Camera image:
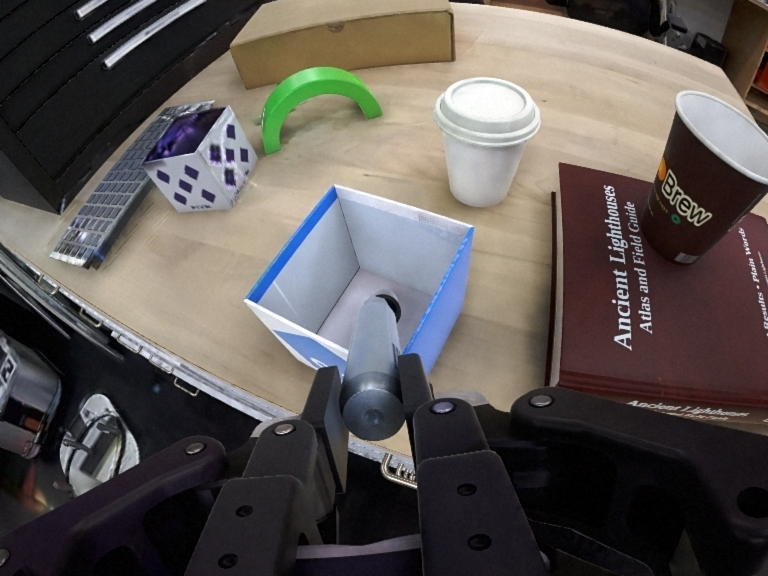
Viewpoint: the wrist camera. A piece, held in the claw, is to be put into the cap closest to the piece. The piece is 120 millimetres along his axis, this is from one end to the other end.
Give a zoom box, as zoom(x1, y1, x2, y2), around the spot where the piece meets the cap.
zoom(300, 270, 400, 370)
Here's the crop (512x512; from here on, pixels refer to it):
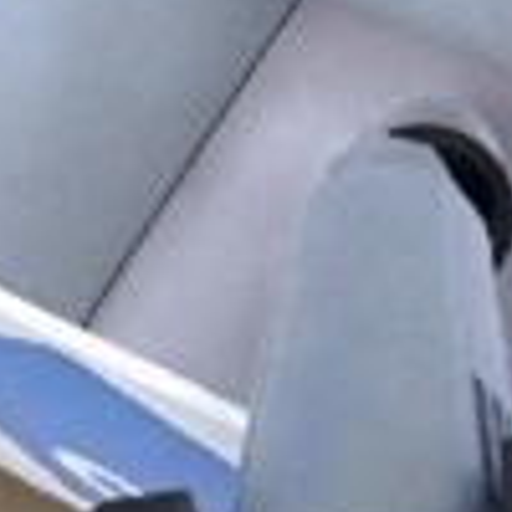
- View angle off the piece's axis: 15°
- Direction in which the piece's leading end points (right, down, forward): [-0.01, -0.20, 0.98]
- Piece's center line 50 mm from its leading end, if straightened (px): [375, 306]
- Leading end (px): [388, 203]
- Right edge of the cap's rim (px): [500, 218]
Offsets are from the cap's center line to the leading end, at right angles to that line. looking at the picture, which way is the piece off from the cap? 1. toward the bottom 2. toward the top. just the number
2
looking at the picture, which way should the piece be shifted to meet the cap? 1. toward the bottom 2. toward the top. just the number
1
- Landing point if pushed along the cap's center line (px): [390, 191]
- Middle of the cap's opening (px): [423, 218]
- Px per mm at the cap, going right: 8.5
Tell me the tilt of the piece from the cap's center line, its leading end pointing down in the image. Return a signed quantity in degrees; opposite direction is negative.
-5
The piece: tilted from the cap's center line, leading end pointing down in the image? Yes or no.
No
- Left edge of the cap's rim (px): [346, 218]
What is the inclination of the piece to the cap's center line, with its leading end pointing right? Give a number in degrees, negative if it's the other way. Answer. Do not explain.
-1
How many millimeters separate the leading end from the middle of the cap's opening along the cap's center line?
Hard to tell when looking along the axis: about 0 to 16 mm. A side view would help.
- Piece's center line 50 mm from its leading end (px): [384, 351]
